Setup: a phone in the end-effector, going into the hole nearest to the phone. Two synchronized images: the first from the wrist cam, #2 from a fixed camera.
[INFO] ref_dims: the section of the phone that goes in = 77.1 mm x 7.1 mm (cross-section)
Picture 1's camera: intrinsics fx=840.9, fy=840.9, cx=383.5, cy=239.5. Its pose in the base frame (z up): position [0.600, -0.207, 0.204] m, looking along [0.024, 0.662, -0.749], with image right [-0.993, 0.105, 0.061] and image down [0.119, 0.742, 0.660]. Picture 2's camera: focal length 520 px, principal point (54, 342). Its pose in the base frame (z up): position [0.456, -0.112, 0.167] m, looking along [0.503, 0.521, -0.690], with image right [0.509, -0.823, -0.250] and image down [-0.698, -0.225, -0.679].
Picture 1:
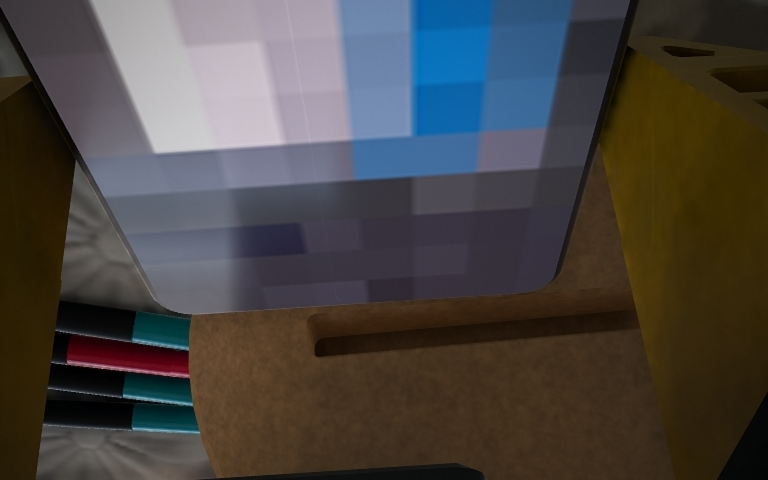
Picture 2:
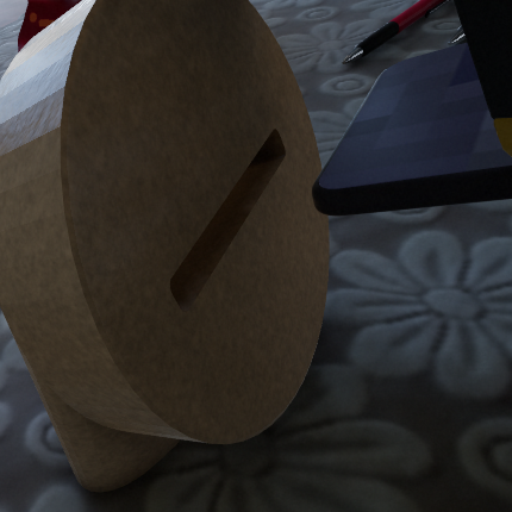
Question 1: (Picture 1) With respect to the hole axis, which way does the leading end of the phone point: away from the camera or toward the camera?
toward
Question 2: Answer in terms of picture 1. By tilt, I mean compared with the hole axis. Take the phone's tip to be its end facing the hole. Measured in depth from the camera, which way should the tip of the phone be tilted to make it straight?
Away from the camera
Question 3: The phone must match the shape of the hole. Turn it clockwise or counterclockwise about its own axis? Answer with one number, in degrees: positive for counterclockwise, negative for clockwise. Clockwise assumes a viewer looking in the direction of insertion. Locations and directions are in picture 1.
1
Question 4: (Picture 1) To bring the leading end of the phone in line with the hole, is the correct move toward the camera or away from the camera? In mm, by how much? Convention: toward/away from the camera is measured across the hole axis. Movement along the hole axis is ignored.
3.8 mm away
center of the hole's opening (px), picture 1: (487, 319)
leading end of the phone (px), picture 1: (358, 292)
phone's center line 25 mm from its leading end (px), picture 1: (349, 222)
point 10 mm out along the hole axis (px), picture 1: (491, 302)
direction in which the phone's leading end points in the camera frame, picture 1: [0.03, 0.54, 0.84]
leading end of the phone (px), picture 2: (348, 133)
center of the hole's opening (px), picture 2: (235, 209)
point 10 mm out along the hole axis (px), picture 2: (269, 201)
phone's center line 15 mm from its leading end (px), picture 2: (413, 120)
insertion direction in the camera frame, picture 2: [-0.65, 0.02, 0.76]
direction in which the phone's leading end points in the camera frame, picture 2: [-0.69, -0.07, 0.72]
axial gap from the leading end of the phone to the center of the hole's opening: 23.5 mm
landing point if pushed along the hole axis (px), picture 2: (267, 158)
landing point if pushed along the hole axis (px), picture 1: (365, 334)
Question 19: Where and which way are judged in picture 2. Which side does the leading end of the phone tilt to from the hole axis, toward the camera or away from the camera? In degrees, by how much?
1 deg toward
